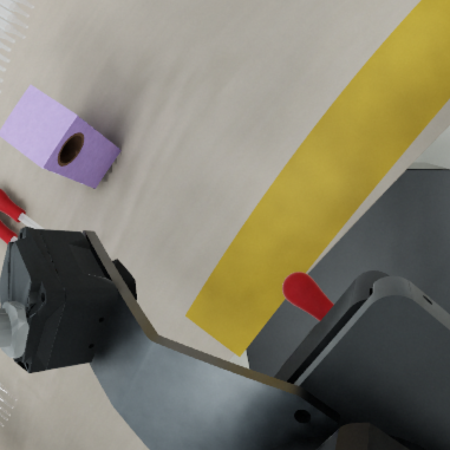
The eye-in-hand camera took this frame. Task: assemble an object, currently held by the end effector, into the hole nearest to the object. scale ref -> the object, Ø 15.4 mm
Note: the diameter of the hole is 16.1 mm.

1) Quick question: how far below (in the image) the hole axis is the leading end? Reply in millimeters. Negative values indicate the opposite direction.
-8.7
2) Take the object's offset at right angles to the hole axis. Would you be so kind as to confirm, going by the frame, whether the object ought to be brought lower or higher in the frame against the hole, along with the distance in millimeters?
Lower, 8.7 mm
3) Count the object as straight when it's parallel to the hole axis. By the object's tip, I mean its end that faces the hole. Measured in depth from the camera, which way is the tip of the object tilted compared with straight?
Away from the camera
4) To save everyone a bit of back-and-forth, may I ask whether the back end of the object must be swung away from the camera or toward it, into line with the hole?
Away
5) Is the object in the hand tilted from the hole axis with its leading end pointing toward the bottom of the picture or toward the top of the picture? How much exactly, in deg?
6° up
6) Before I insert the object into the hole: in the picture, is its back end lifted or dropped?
Dropped
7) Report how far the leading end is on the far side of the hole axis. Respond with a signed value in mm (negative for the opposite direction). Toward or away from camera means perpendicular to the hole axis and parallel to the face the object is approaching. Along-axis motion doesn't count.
-0.6
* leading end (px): (286, 277)
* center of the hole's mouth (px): (71, 149)
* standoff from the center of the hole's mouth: 128.0 mm
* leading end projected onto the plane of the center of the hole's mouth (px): (80, 134)
